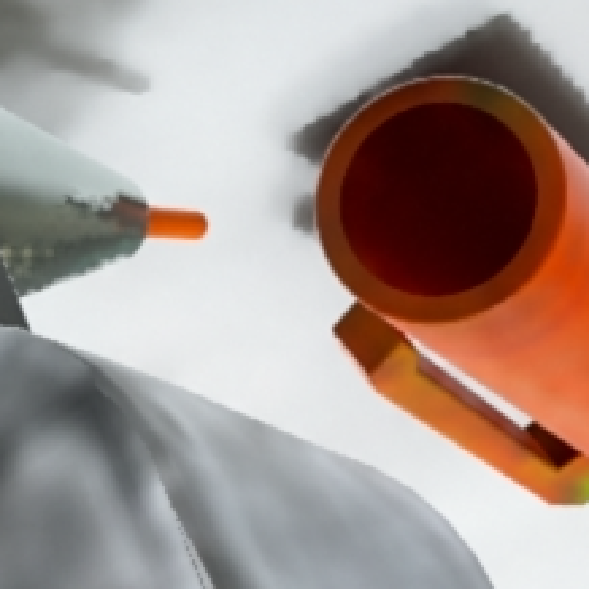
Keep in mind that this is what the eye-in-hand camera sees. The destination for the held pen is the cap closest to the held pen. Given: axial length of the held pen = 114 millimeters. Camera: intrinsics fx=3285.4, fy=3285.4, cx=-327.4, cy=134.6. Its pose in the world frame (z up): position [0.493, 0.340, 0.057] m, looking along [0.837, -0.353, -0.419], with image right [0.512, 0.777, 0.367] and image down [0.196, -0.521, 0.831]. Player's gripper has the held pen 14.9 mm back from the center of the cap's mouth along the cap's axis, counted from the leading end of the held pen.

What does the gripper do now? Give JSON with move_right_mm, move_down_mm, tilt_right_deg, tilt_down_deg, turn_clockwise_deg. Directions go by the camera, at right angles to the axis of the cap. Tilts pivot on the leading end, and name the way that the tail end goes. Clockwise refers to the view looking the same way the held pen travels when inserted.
{"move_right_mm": 7.2, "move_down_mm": -3.8, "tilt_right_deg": 9, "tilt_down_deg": -9, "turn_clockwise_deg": 0}
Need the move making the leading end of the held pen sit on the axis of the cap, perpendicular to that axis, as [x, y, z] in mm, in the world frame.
[0.5, 8.1, -0.5]
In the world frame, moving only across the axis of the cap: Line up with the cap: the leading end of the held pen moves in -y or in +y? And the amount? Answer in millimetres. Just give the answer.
+y, 8.1 mm
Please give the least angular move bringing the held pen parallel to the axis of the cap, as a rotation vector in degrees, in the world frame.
[0, -5, -12]
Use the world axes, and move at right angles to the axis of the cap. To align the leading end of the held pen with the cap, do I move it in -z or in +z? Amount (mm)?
-z, 0.5 mm
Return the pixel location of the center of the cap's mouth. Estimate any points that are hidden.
[437, 198]
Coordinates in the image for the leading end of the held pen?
[194, 225]
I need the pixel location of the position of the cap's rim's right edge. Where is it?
[537, 186]
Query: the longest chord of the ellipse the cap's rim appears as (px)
203 px
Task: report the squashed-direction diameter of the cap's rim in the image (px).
190 px
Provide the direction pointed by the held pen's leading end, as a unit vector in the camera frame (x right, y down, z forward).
[0.59, 0.06, 0.80]
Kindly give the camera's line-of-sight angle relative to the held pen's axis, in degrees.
27°
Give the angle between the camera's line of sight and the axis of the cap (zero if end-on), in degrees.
20°
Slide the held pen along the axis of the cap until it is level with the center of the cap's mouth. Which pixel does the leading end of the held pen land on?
[295, 291]
